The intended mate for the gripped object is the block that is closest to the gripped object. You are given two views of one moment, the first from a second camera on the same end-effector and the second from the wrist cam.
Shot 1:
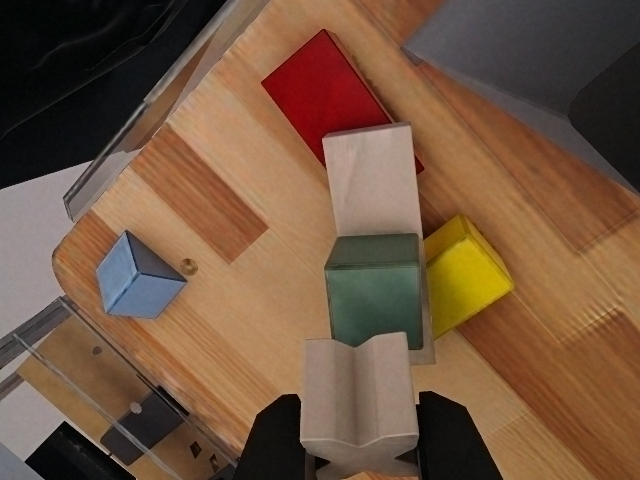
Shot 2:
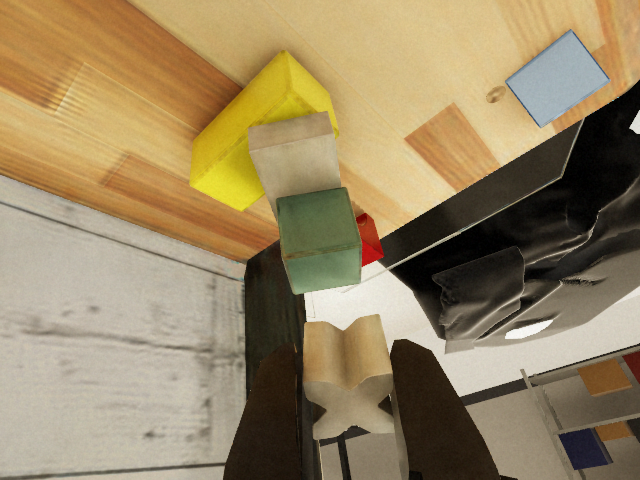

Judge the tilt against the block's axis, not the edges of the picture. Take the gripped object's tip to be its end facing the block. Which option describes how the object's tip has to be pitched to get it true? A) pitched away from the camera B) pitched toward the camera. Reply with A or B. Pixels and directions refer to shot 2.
B
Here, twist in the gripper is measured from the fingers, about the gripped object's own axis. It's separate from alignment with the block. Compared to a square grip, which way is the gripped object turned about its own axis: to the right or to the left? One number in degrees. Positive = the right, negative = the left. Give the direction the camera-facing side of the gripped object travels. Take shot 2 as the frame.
-0.5
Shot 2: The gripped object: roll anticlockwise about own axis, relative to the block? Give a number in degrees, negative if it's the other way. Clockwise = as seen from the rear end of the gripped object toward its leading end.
0.3
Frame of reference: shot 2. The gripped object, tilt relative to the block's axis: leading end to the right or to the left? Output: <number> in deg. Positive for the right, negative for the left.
4.0
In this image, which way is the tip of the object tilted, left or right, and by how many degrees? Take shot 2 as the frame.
Right, 4.0 degrees
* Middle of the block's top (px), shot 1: [374, 309]
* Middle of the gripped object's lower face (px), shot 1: [358, 361]
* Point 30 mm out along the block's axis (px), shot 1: [367, 364]
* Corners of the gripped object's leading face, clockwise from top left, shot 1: [302, 338], [406, 330], [408, 382], [318, 387]
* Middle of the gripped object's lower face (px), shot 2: [345, 345]
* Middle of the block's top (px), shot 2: [325, 272]
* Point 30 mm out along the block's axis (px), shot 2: [339, 349]
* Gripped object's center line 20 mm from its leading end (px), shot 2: [350, 395]
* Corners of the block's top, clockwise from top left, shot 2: [281, 258], [363, 244], [362, 284], [293, 296]
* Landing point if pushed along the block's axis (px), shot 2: [331, 271]
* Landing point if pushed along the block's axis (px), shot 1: [366, 309]
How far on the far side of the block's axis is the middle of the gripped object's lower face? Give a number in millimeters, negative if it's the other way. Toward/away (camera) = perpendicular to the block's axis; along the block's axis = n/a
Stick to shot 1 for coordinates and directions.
0
